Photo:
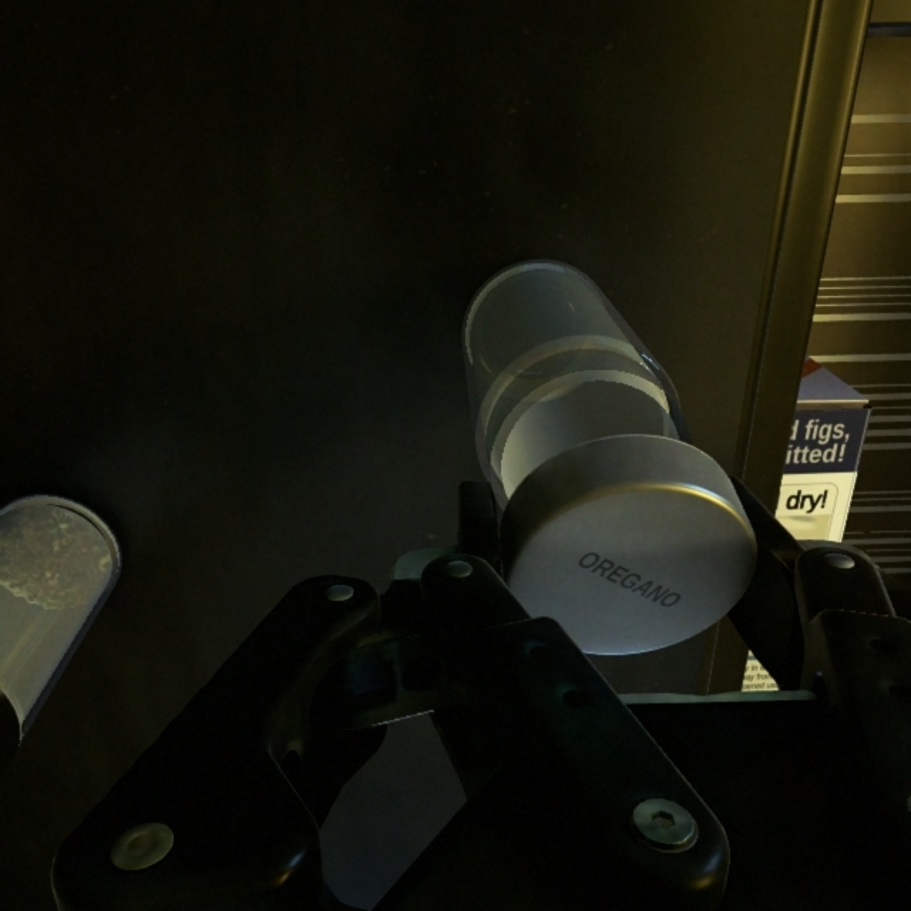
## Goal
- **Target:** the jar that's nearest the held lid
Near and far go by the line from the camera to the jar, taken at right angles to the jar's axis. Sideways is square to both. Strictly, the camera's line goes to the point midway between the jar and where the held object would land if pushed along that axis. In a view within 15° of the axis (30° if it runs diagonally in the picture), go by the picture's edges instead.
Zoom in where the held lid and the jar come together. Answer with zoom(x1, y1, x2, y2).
zoom(290, 250, 780, 740)
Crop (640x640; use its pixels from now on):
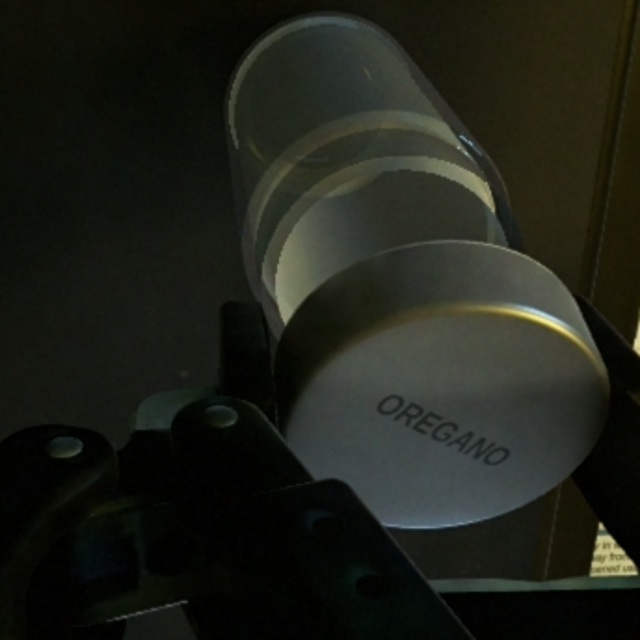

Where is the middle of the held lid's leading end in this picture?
(426, 359)

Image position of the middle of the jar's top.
(379, 246)

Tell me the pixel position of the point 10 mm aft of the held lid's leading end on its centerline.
(439, 410)

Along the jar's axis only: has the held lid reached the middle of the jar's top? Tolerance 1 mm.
No

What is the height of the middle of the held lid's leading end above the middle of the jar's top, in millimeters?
20.4 mm

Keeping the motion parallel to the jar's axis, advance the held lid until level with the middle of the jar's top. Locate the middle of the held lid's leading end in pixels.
(398, 294)

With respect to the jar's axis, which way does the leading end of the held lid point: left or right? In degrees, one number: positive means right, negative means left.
5.8

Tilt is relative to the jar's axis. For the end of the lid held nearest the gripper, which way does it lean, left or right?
left

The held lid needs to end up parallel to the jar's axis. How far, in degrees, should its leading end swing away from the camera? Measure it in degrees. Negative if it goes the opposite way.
11.3

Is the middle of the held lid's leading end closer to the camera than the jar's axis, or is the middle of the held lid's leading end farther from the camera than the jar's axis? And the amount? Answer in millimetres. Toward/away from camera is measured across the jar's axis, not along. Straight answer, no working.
Farther, 9.6 mm
